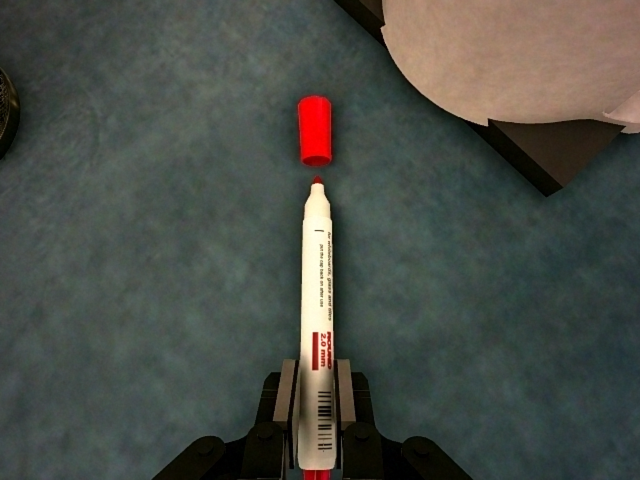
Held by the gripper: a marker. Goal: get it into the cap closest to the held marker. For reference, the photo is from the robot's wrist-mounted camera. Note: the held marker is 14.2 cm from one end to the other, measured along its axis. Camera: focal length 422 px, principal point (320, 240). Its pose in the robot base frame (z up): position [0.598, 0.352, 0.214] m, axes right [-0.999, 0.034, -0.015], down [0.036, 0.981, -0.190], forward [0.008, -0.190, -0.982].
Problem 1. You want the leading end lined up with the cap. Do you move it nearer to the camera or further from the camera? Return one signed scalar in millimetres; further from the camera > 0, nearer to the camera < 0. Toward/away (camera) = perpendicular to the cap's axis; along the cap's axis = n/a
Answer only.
-5.4

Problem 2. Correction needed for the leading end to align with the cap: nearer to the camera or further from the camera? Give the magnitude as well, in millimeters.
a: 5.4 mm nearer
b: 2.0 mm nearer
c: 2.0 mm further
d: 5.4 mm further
a

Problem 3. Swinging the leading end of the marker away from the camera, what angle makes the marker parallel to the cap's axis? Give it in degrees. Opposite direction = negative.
-11

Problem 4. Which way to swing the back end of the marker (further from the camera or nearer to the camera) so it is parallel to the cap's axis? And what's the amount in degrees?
further, 11°

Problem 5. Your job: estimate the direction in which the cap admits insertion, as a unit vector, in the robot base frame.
[0.00, -1.00, 0.00]

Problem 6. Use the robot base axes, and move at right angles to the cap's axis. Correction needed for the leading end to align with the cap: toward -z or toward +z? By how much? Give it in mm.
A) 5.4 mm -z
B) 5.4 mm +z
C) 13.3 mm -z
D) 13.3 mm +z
B

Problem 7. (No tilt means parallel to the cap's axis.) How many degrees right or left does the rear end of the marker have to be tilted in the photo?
2° right.

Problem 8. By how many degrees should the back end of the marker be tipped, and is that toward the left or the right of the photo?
2°, toward the right.

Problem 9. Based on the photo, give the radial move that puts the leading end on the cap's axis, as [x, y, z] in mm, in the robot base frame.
[0.3, 0.0, 5.4]
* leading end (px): (317, 176)
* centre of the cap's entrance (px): (316, 160)
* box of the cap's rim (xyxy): [303, 155, 329, 165]
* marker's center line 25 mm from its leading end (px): (317, 219)
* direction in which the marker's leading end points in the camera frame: [0.00, -0.93, 0.38]
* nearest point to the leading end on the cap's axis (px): (316, 172)
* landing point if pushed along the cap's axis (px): (317, 164)
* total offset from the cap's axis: 5.4 mm
